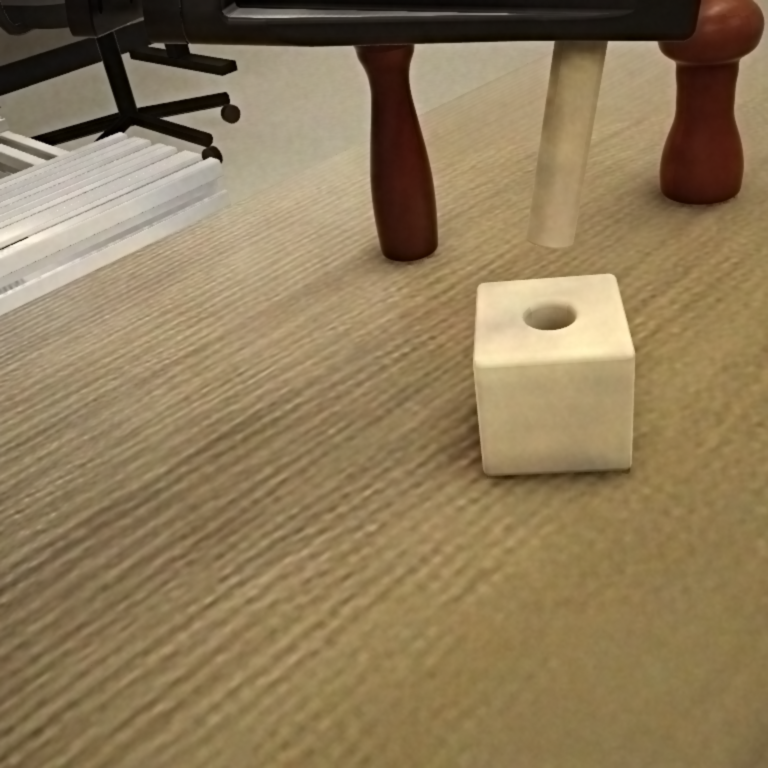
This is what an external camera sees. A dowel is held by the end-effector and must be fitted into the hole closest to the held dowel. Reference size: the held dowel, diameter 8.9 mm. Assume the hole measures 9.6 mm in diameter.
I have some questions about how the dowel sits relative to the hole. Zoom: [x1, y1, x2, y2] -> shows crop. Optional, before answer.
[390, 60, 720, 390]
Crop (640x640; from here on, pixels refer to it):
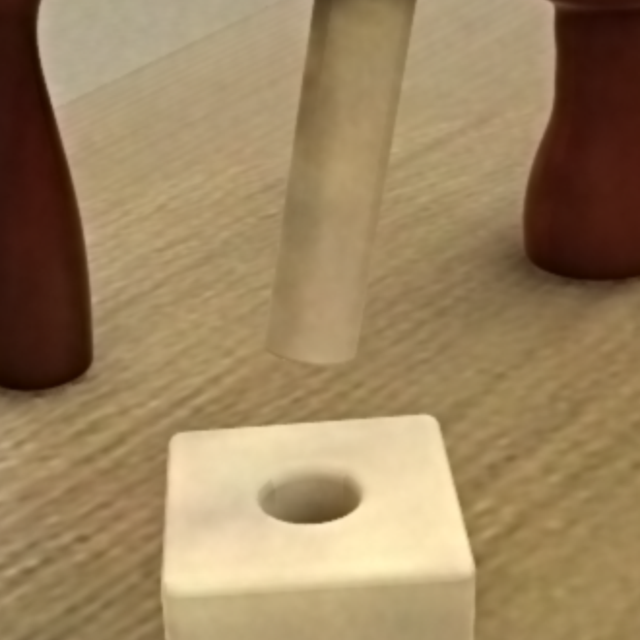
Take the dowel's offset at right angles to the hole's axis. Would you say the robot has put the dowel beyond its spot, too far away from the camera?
Yes
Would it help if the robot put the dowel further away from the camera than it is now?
No
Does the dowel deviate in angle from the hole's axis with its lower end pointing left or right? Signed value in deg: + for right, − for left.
-10
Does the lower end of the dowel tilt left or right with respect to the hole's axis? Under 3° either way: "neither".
left
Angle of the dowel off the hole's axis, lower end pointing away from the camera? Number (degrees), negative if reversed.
-10
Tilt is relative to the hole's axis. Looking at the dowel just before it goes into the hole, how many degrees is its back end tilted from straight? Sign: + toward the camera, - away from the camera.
-10°
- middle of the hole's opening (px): [309, 492]
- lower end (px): [309, 352]
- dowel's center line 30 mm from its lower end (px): [360, 29]
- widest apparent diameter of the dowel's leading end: 92 px
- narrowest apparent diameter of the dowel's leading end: 27 px
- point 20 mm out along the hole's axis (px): [303, 309]
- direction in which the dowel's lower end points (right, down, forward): [-0.07, 0.89, 0.46]
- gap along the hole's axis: 13 mm
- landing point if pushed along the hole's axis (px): [312, 471]
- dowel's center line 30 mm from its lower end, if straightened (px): [299, 42]
